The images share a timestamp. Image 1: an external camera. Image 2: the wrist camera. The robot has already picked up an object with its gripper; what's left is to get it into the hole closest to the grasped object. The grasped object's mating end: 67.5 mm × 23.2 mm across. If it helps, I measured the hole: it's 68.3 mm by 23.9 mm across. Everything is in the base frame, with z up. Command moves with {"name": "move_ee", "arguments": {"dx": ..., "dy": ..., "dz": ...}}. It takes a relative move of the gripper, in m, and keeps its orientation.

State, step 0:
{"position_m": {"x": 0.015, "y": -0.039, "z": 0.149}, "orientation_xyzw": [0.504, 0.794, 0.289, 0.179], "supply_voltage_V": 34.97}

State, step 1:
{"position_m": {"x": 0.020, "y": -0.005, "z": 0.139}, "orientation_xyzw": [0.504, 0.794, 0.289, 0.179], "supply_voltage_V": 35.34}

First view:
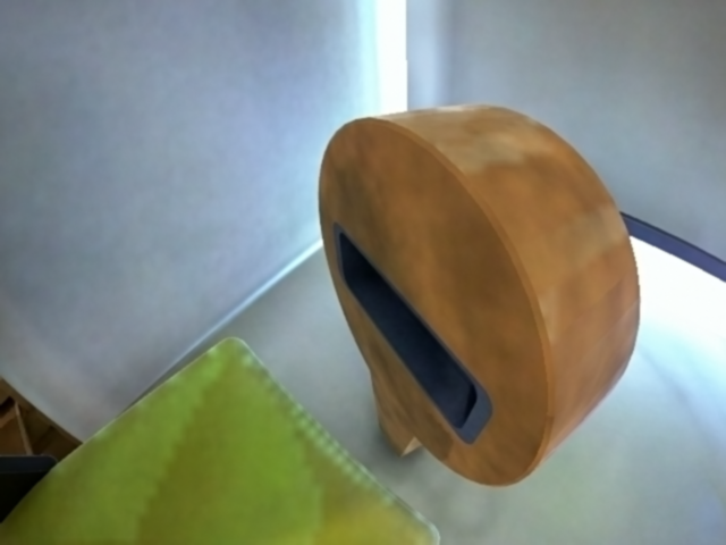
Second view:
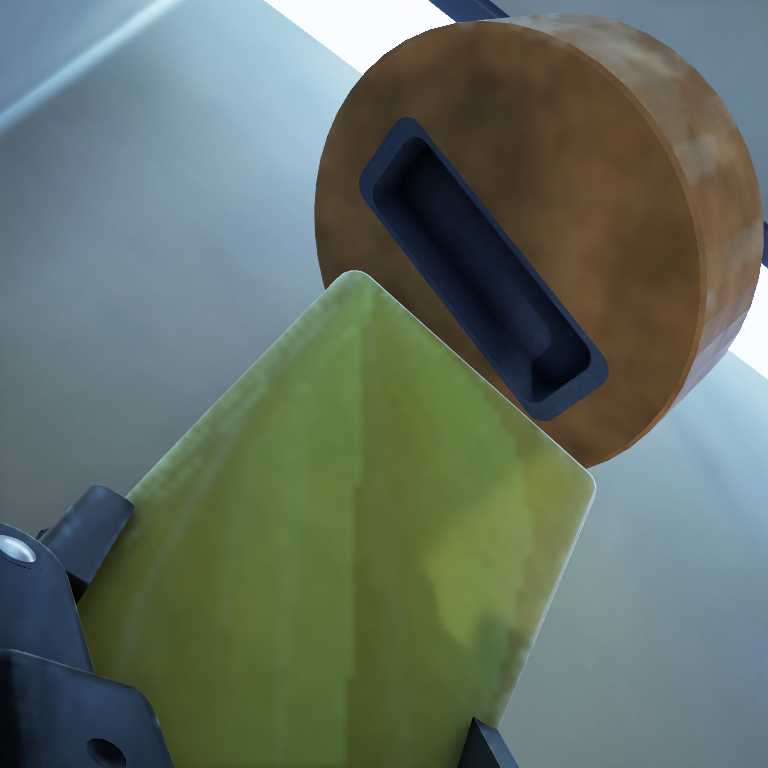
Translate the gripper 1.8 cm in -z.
{"name": "move_ee", "arguments": {"dx": 0.000, "dy": 0.000, "dz": -0.018}}

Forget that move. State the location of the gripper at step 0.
{"x": 0.015, "y": -0.039, "z": 0.149}
